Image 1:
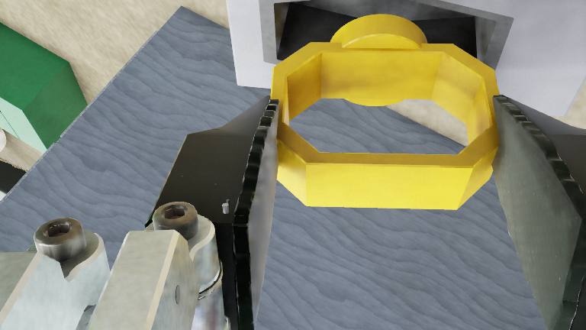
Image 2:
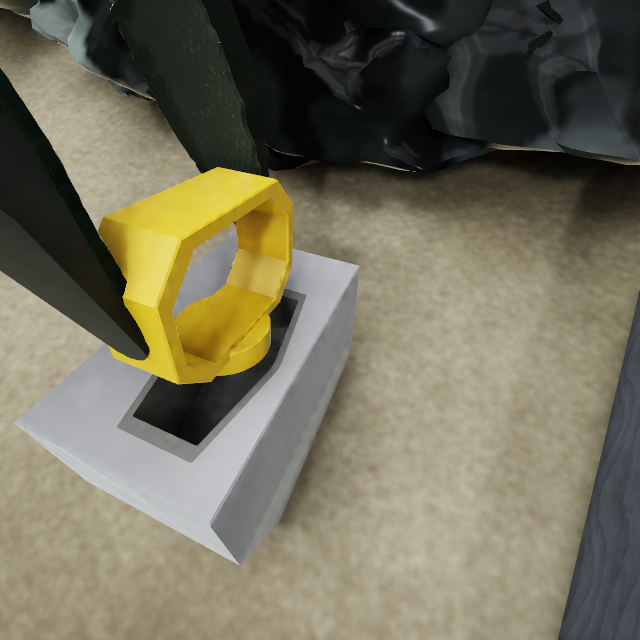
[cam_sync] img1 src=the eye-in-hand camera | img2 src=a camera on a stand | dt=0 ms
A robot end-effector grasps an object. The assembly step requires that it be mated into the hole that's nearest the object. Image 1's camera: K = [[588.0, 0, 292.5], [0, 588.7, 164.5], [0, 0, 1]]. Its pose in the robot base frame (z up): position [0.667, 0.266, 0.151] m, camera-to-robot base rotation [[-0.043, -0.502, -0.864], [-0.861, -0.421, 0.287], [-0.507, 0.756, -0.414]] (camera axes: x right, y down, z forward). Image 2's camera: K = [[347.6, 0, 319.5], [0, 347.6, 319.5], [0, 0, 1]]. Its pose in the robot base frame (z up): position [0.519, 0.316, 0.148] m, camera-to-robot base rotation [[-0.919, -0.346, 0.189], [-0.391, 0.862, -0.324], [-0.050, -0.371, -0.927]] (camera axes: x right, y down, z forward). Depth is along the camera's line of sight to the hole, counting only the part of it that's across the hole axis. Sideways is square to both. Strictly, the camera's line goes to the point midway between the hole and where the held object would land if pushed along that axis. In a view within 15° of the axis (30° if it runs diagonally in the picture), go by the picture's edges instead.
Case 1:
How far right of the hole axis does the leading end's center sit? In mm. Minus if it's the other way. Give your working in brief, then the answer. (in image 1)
Leading end at [377, 52], hole at [379, 41]
Gap along the axis ≈ 3.6 mm
Pushed straight in, it lands at [378, 42]
Its miss has a component of 1.1 px left
Scale that way ≈ 4.12 px/mm
Offset = 1.1 / 4.12 = 0.3 mm
Final answer: -0.3
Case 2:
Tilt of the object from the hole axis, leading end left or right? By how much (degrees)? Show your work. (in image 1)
Leading end at [377, 52]
30 mm back along its center line: [382, 152]
If it were straight, that would be at [368, 150]
The difference has a component of 14.6 px right
At about 4.77 px/mm, that's 14.6 / 4.77 = 3.1 mm
Its rear end leans asin(3.1 / 30) = 6° that way, so its leading end points left
Final answer: 6° left
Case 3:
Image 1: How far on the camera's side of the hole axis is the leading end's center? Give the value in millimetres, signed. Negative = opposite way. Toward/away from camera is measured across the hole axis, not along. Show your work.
Image 1: leading end at [377, 52], hole at [379, 41]
Image 2: leading end at [225, 341], hole at [227, 349]
Let g be the gap along the axis, d the offset away from image 1's camera, and s the offset to the right in image 1
s ≈ -0.3 mm
In image 1 it looks 2.5 mm out along the axis: 0.67 g + 0.74 d = 2.5
In image 2 it looks 2.2 mm out along the axis: 0.67 g - 0.51 d + 0.55 s = 2.2
Solving: g = 3.6 mm, d = 0.1 mm
Final answer: -0.1
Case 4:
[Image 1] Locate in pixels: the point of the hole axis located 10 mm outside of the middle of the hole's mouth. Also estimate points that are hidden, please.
[376, 70]
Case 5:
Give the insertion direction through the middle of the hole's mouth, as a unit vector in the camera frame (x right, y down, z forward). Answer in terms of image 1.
[0.14, -0.80, 0.58]
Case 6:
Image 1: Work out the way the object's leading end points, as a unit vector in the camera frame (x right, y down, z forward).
[0.04, -0.82, 0.57]
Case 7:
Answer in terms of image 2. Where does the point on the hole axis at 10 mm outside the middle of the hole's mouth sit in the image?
[220, 324]
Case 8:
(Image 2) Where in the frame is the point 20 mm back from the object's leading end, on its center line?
[215, 278]
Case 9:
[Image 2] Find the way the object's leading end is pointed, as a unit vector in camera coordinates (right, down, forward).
[-0.06, 0.76, 0.64]
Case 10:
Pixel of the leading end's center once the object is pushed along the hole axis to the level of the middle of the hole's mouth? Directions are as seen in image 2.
[227, 350]
